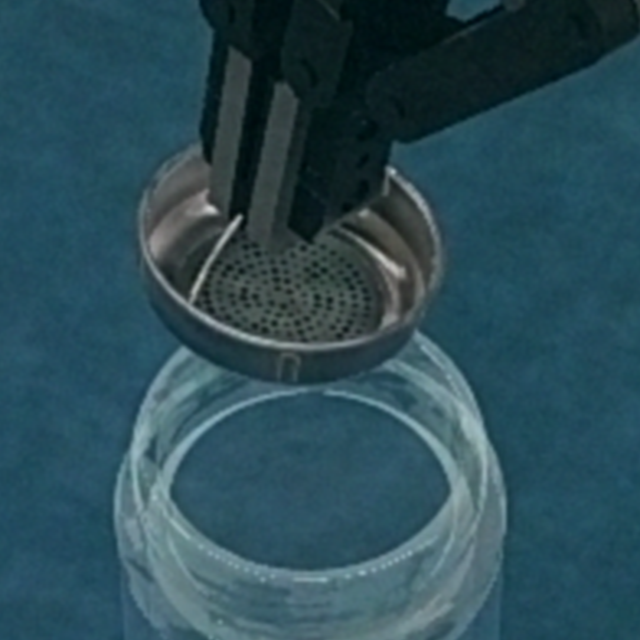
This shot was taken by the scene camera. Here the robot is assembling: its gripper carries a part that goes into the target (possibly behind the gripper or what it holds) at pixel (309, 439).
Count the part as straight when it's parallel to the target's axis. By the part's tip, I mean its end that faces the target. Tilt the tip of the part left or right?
Right
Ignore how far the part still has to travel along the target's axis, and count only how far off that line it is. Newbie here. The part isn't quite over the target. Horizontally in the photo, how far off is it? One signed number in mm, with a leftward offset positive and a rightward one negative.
+4.7 mm
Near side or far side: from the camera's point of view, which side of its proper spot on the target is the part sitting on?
Far side
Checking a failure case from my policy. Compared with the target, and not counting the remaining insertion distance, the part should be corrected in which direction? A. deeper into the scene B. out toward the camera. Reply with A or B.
B
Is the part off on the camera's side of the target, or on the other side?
the other side
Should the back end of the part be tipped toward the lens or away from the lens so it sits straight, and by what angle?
Toward the lens, 8°
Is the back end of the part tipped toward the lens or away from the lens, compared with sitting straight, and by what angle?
Away from the lens, 8°
